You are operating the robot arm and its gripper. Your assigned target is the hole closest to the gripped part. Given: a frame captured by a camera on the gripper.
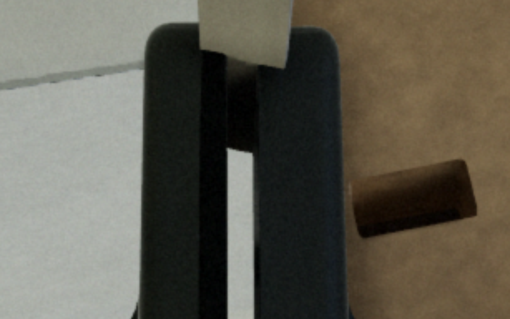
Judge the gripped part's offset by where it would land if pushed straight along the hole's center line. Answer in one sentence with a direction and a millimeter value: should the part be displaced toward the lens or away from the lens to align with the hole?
It should be displaced 6 mm toward the lens.
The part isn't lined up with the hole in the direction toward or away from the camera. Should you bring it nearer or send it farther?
Nearer
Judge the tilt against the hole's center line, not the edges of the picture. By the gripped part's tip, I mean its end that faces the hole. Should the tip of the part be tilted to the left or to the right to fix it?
The tip should be tilted to the right.
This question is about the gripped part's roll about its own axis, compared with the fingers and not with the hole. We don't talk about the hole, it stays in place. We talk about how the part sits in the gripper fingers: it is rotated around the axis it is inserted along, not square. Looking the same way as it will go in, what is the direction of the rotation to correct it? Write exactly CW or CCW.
CCW
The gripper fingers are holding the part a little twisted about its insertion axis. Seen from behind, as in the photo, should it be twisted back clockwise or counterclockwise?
Counterclockwise
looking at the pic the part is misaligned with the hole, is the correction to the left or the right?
to the right
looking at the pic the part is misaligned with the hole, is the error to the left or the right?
to the left
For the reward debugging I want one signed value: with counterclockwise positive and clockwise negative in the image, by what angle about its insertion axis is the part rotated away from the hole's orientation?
-21.9°
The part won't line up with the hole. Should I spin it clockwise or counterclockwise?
Spin it 21.9° counterclockwise.
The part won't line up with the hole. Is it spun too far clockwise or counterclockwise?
It's spun 21.9° too far clockwise.
